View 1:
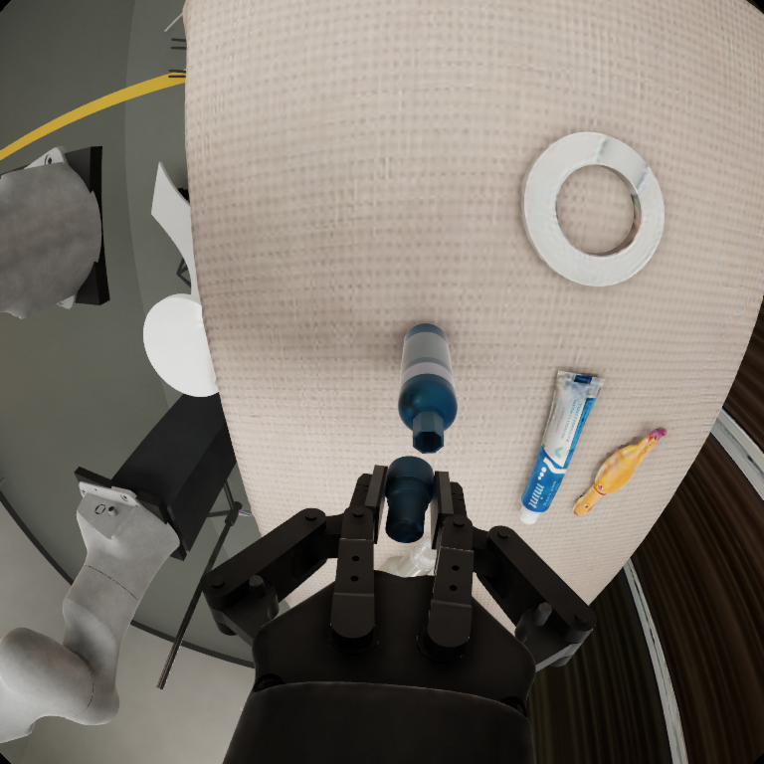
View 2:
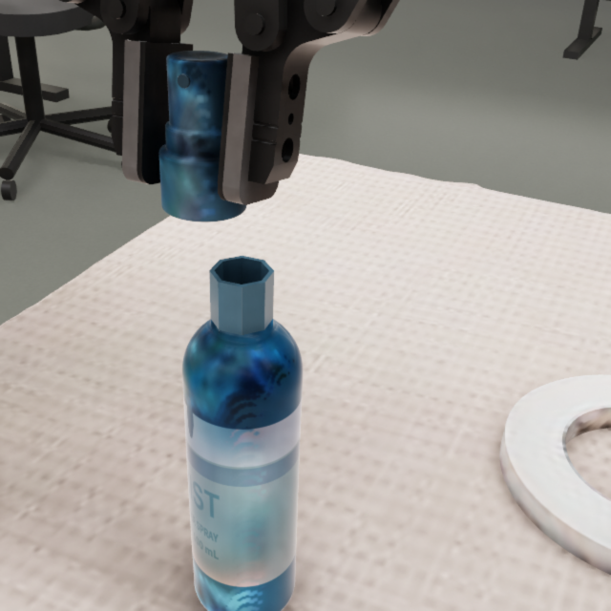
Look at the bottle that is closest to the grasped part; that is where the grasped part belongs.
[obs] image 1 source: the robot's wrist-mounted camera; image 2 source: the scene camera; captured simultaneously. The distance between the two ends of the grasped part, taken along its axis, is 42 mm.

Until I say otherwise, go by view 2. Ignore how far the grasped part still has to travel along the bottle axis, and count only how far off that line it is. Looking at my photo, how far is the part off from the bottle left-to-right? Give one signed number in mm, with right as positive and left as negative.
-10 mm

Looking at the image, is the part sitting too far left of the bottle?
Yes

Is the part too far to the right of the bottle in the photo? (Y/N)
N

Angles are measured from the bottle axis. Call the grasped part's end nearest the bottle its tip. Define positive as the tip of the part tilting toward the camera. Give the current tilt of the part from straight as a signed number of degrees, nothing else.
3.3
